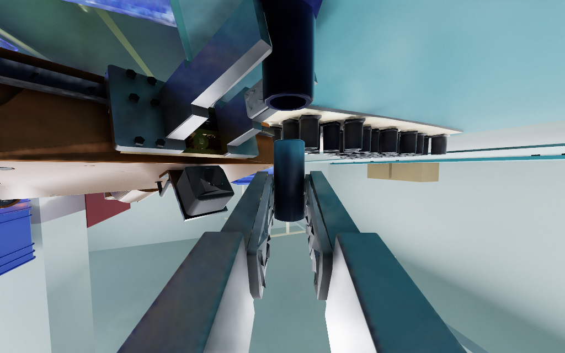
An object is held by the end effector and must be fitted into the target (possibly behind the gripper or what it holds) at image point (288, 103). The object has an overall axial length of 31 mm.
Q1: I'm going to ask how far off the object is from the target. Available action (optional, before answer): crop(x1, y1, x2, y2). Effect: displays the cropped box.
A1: crop(200, 40, 400, 240)
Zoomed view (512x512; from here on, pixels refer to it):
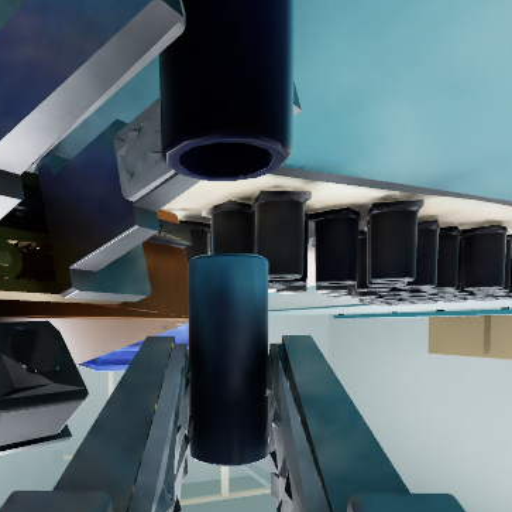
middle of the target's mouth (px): x=225, y=161
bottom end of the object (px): x=228, y=259
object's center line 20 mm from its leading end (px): x=228, y=386
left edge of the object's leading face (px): x=188, y=259
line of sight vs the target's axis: 70°
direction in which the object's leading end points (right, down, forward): [0.00, -1.00, -0.04]
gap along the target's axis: 13.7 mm
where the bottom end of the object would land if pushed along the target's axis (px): x=228, y=170
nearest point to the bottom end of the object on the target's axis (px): x=225, y=256
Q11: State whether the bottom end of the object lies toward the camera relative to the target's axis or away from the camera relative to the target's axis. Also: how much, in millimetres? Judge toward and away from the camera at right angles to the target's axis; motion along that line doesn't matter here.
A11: 3.5 mm away
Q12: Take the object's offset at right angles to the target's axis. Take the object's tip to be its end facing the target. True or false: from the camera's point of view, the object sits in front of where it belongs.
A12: False
